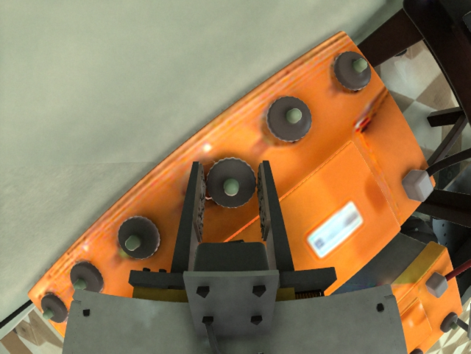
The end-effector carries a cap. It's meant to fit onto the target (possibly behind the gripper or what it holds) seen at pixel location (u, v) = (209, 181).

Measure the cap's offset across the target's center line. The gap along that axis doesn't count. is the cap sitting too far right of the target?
yes
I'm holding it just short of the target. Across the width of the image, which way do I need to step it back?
To the left.
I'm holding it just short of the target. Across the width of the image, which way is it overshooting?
To the right.
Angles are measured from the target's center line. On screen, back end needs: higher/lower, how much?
Higher, 7°
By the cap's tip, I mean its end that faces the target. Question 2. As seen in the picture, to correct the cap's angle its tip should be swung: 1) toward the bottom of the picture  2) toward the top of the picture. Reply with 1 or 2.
1
